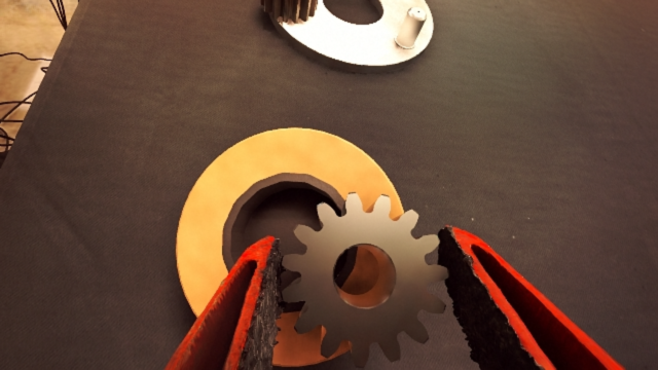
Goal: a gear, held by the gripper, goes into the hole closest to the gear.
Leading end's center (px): [355, 270]
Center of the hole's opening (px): [289, 240]
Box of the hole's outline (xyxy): [230, 181, 349, 302]
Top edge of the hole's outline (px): [290, 180]
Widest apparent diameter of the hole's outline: 122 px
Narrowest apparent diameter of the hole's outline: 117 px
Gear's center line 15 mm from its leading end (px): [360, 273]
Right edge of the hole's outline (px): [349, 240]
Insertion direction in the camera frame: [0.08, 0.17, 0.98]
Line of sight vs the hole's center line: 11 deg
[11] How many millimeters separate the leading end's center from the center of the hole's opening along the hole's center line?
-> Unclear when looking along the axis: about 4 to 17 mm. A side view would help.
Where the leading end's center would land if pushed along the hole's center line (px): [355, 268]
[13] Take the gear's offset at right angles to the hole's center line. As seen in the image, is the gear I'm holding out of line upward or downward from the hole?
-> downward
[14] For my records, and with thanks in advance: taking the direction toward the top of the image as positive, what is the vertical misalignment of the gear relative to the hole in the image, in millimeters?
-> -9.7 mm
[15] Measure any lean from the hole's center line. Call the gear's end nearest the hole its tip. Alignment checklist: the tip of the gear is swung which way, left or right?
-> left
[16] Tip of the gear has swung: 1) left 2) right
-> 1
